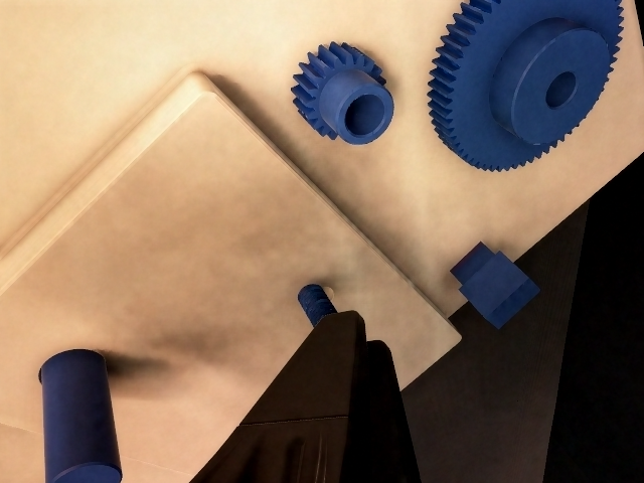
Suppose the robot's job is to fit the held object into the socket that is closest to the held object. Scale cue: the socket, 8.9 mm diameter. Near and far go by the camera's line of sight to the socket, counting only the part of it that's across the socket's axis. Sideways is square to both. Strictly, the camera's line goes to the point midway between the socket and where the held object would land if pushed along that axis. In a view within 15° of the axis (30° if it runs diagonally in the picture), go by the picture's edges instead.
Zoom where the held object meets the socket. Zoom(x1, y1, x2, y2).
zoom(250, 240, 360, 350)
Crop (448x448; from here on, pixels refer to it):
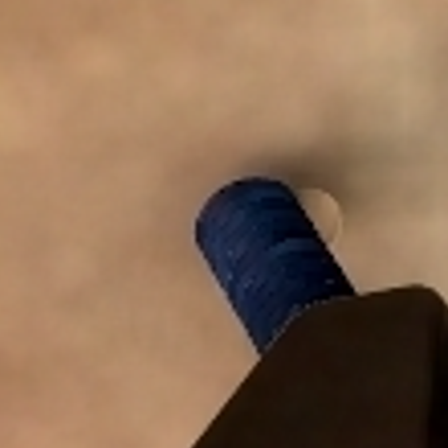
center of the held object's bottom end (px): [245, 219]
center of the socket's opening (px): [287, 236]
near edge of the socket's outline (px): [266, 201]
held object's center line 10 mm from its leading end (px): [292, 299]
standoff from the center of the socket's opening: 2.0 mm
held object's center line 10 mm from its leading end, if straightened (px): [298, 309]
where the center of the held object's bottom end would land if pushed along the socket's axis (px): [235, 202]

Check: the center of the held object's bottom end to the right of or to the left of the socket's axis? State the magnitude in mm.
2.1 mm left

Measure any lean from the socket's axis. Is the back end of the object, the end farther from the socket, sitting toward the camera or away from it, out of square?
Toward the camera

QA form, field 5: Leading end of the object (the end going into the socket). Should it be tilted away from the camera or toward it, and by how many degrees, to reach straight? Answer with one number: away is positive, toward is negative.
-7°

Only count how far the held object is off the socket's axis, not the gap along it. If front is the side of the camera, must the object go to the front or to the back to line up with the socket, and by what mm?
To the back, 6.3 mm.

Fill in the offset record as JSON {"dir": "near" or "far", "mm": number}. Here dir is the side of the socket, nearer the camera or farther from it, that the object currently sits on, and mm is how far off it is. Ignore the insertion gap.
{"dir": "near", "mm": 6.3}
